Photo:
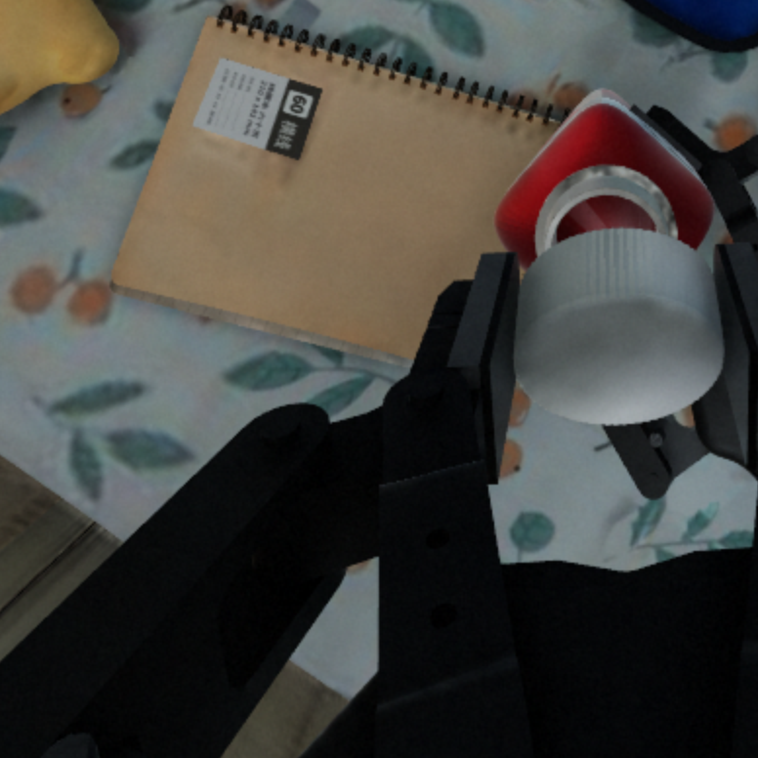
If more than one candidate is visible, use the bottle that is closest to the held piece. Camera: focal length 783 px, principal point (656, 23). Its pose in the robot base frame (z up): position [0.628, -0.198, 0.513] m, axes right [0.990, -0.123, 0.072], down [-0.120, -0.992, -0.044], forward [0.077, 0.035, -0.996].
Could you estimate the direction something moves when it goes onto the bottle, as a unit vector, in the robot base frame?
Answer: [0.00, 0.00, -1.00]
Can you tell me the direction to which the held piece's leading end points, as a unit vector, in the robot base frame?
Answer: [0.07, 0.57, -0.82]
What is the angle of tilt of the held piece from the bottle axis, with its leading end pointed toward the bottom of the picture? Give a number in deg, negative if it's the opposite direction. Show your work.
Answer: Leading end at (618, 295)
10 mm back along its center line: (619, 337)
If it were straight, that would be at (619, 311)
The difference has a component of 29.9 px toward the bottom of the picture
At about 5.19 px/mm, that's 29.9 / 5.19 = 5.8 mm
Its rear end leans asin(5.8 / 10) = 35° that way, so its leading end points toward the top of the picture
Answer: -35
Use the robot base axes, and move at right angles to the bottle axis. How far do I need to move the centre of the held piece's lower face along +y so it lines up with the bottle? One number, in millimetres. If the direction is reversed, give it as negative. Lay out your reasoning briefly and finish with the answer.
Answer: Move right ≈ -2.0 mm, along [0.99, -0.12, 0.00]
Move toward the bottom of the picture ≈ 1.6 mm, along [-0.12, -0.99, 0.00]
y: -2.0 × -0.12 + 1.6 × -0.99 = -1.3 mm
Answer: -1.3
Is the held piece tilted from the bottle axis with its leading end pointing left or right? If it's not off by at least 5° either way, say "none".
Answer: none
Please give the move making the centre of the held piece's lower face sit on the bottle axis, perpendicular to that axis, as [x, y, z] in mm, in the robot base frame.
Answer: [-2.2, -1.4, 0.0]
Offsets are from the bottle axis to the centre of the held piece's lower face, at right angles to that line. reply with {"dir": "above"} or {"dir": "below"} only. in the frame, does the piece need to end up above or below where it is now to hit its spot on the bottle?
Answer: {"dir": "below"}
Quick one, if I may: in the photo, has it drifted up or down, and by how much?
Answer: Up, 1.6 mm
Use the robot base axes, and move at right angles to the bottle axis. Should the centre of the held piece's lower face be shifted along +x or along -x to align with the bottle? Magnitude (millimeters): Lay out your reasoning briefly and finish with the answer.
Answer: Move right ≈ -2.0 mm, along [0.99, -0.12, 0.00]
Move toward the bottom of the picture ≈ 1.6 mm, along [-0.12, -0.99, 0.00]
x: -2.0 × 0.99 + 1.6 × -0.12 = -2.2 mm
Answer: 2.2 mm -x
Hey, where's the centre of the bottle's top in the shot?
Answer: (606, 250)
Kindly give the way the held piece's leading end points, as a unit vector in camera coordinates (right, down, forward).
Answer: [-0.06, -0.54, 0.84]
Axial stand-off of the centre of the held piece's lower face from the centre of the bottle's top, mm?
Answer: Unclear when looking along the axis: about 28 to 50 mm. A side view would settle it.
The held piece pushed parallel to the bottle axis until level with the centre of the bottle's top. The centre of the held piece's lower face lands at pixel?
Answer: (614, 244)
